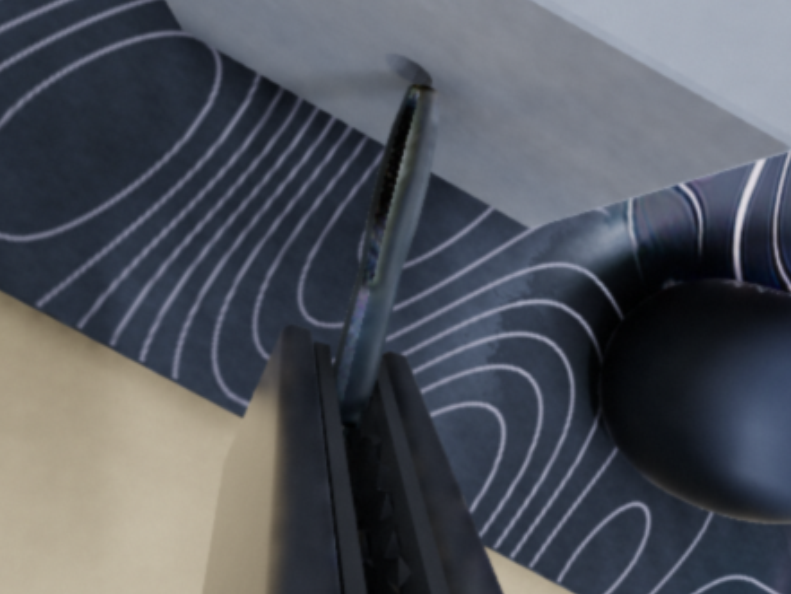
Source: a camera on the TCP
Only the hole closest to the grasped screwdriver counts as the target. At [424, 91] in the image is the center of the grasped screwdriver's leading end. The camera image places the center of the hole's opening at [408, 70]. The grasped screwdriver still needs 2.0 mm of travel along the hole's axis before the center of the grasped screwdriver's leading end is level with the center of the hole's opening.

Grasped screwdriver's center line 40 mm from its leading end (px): [350, 375]
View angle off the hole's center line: 69°
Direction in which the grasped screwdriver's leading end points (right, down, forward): [0.25, -0.94, 0.22]
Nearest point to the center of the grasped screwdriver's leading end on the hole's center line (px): [401, 81]
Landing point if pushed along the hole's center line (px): [430, 80]
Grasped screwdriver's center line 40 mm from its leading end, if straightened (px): [278, 343]
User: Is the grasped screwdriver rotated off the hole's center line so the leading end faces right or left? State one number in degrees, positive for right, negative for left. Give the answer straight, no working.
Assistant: -14
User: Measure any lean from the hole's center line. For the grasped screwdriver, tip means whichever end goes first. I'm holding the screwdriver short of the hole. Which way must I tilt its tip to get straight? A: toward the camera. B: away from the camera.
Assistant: A
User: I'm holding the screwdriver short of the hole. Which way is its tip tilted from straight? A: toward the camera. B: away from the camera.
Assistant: B
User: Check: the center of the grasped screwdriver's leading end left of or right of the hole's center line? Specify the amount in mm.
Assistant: Right, 4 mm
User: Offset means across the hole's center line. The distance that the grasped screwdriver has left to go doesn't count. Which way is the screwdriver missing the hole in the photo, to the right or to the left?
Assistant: It's missing it to the right.
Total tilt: 15°
